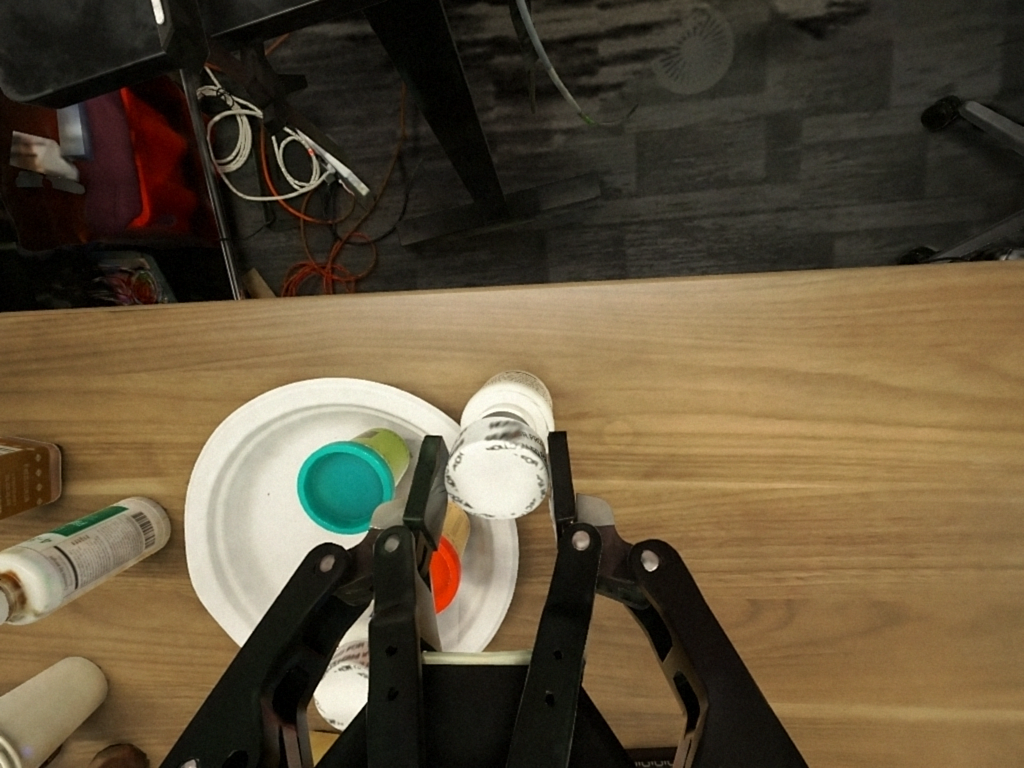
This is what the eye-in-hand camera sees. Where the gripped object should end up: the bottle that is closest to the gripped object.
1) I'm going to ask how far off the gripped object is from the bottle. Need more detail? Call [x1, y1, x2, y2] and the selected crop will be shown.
[420, 380, 560, 520]
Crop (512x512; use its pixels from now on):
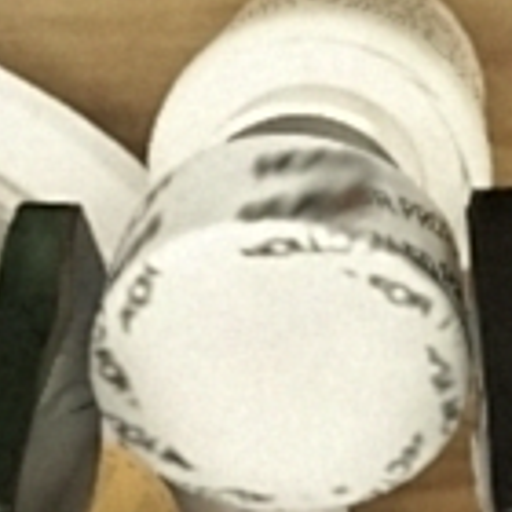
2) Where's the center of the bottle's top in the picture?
(301, 228)
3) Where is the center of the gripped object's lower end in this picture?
(289, 268)
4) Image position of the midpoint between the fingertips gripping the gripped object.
(284, 233)
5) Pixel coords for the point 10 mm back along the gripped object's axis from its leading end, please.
(283, 329)
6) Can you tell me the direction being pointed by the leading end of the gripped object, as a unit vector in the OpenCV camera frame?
[0.03, -0.50, 0.87]
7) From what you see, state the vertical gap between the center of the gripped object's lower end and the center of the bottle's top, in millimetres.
13
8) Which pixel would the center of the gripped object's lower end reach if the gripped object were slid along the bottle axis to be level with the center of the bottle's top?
(301, 233)
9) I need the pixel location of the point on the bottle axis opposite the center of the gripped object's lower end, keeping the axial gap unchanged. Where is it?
(289, 263)
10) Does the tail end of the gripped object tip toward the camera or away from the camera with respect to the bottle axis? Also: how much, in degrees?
20 deg away
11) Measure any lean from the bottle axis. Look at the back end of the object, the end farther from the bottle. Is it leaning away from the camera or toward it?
Away
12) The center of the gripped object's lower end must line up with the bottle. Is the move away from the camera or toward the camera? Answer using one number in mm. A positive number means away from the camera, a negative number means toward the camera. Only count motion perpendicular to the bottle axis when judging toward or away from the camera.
-1
